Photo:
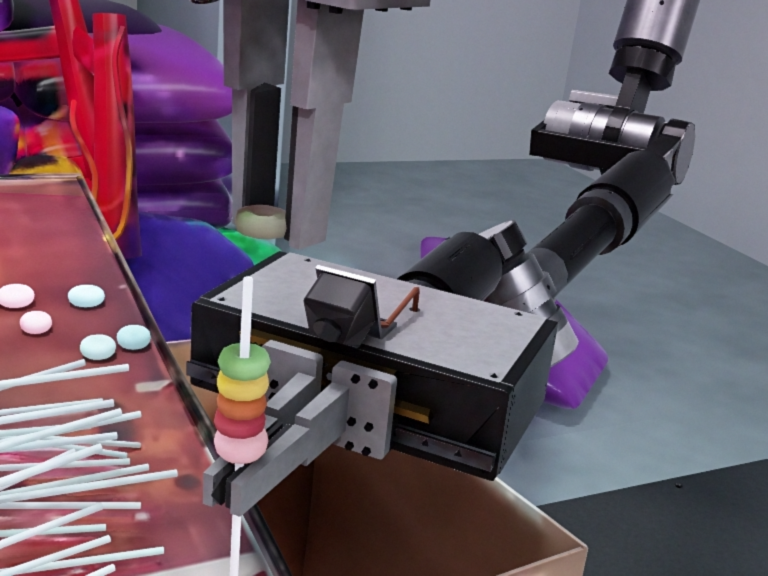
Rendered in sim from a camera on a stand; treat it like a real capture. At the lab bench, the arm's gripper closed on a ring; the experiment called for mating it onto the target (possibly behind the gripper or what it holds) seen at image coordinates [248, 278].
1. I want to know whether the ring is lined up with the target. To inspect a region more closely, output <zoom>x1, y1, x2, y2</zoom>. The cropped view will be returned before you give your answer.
<zoom>210, 180, 340, 310</zoom>
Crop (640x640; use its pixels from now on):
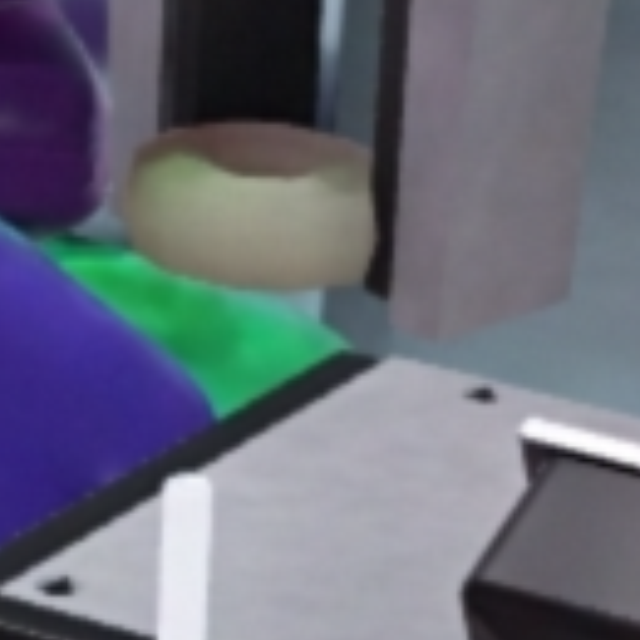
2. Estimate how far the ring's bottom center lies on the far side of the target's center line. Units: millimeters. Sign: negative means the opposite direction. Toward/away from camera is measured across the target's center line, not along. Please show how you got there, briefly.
Bottom at (257, 261), target at (189, 483)
Gap along the axis ≈ 17.3 mm
Pushed straight on, it lands at (242, 502)
Its miss has a component of 16.7 px to the near side
Scale that way ≈ 5.77 px/mm
Offset = 16.7 / 5.77 = 2.9 mm
Answer: -2.9
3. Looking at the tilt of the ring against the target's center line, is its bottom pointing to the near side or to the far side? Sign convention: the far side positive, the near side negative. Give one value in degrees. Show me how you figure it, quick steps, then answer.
Bottom at (257, 261)
10 mm back along its center line: (266, 116)
If it were straight, that would be at (265, 117)
The difference has a component of 0.3 px to the far side
At about 4.84 px/mm, that's 0.3 / 4.84 = 0.1 mm
Its tail end leans asin(0.1 / 10) = 1° that way, so its bottom points to the near side
Answer: -1
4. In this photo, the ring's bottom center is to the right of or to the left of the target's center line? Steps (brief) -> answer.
Bottom at (257, 261), target at (189, 483)
Gap along the axis ≈ 17.3 mm
Pushed straight on, it lands at (242, 502)
Its miss has a component of 53.9 px right
Scale that way ≈ 14.93 px/mm
Offset = 53.9 / 14.93 = 3.6 mm
Answer: right
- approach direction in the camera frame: [-0.11, 0.92, 0.39]
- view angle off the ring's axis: 70 degrees
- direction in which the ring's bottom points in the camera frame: [-0.11, 0.92, 0.38]
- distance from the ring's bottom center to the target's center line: 4.6 mm
